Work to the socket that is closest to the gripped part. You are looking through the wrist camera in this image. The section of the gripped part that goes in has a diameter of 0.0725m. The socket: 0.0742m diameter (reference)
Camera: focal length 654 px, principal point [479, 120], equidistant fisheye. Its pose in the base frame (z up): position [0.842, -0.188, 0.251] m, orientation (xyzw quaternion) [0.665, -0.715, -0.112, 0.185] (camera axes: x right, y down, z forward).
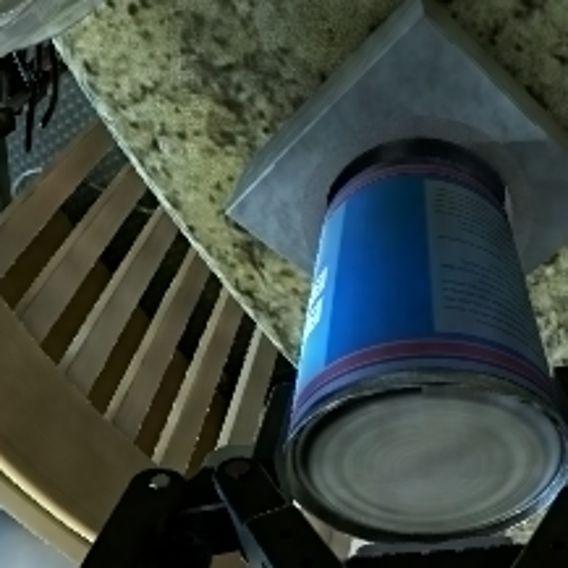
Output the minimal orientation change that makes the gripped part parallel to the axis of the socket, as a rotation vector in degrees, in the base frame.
[1, -1, 0]
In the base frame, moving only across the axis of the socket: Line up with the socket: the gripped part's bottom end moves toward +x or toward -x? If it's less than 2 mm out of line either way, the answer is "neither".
+x
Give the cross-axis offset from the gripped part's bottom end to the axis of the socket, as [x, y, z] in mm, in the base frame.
[3.5, -1.2, 0.0]
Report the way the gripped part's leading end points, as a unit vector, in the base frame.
[-0.01, -0.01, -1.00]
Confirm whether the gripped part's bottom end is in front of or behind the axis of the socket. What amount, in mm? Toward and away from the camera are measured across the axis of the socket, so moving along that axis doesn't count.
behind, 4 mm
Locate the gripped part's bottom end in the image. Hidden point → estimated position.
[416, 237]
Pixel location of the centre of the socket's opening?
[418, 222]
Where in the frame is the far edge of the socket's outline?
[422, 295]
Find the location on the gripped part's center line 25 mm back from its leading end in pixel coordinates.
[418, 275]
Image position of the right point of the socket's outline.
[512, 216]
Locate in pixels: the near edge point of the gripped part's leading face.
[411, 154]
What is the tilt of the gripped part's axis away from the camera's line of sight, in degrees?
34°
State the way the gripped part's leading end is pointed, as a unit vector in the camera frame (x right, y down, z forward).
[-0.11, -0.40, 0.91]
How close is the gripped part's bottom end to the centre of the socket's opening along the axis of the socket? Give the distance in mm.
5 mm
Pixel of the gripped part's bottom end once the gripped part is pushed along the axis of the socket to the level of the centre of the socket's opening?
[416, 230]
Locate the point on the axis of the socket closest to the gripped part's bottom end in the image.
[418, 229]
